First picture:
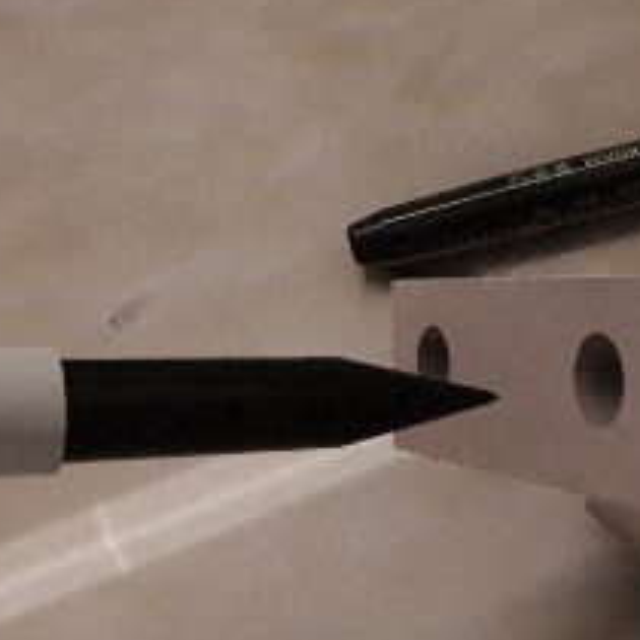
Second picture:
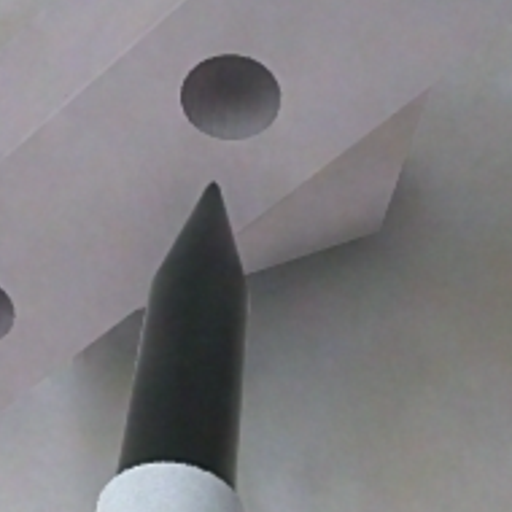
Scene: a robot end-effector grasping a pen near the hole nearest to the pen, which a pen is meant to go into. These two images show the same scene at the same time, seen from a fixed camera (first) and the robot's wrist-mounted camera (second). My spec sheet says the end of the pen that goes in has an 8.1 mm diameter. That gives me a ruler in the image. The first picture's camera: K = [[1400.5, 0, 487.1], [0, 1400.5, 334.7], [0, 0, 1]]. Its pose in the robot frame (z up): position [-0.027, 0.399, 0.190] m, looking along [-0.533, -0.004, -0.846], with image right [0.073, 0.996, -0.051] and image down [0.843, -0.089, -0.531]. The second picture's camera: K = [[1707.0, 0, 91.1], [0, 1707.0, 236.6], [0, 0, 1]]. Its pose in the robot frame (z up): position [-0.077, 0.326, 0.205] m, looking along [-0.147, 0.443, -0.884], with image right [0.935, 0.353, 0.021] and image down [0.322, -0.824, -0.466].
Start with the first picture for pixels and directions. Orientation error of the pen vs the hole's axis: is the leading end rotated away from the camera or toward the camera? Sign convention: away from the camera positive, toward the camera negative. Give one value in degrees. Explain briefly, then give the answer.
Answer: Leading end at [499, 396]
30 mm back along its center line: [178, 407]
If it were straight, that would be at [178, 412]
The difference has a component of 0.0 px toward the camera
At about 3.14 px/mm, that's 0.0 / 3.14 = 0.0 mm
Its tail end leans asin(0.0 / 30) = 0° that way
So: 0

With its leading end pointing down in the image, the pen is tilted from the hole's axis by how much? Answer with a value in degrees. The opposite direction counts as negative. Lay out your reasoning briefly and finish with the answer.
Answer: Leading end at [499, 396]
30 mm back along its center line: [178, 407]
If it were straight, that would be at [178, 412]
The difference has a component of 5.1 px up in the image
At about 12.1 px/mm, that's 5.1 / 12.1 = 0.4 mm
Its tail end leans asin(0.4 / 30) = 1° that way, so its leading end points down in the image
So: 1

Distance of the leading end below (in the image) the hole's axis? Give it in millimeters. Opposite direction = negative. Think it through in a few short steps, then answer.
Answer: Leading end at [499, 396], hole at [598, 380]
Gap along the axis ≈ 9.1 mm
Pushed straight in, it lands at [583, 392]
Its miss has a component of 11.7 px down in the image
Scale that way ≈ 10.58 px/mm
Offset = 11.7 / 10.58 = 1.1 mm
So: 1.1

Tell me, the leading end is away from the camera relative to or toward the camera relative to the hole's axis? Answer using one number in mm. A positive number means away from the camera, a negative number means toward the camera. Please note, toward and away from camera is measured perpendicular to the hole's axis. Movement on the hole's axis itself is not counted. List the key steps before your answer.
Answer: The first picture: leading end at [499, 396], hole at [598, 380]
The second picture: leading end at [213, 182], hole at [230, 98]
Let g be the gap along the axis, d the offset away from the first picture's camera, and s the offset downward in the first picture
s ≈ 1.1 mm
In the first picture it looks 9.2 mm out along the axis: 0.85 g + 0.53 d = 9.2
In the second picture it looks -0.7 mm across the axis (right is positive): -0.58 d + 0.81 s = -0.7
Solving: g = 9.1 mm, d = 2.7 mm
So: 2.7

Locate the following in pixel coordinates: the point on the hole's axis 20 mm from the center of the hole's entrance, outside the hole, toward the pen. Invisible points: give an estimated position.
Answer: [402, 389]

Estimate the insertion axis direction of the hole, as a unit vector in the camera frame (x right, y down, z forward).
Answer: [0.89, -0.02, 0.46]

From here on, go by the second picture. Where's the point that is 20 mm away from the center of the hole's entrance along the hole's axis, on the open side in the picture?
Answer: [217, 231]

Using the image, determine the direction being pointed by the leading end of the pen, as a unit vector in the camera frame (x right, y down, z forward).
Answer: [0.13, -0.59, 0.80]

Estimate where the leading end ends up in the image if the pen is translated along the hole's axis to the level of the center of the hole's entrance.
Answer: [220, 124]
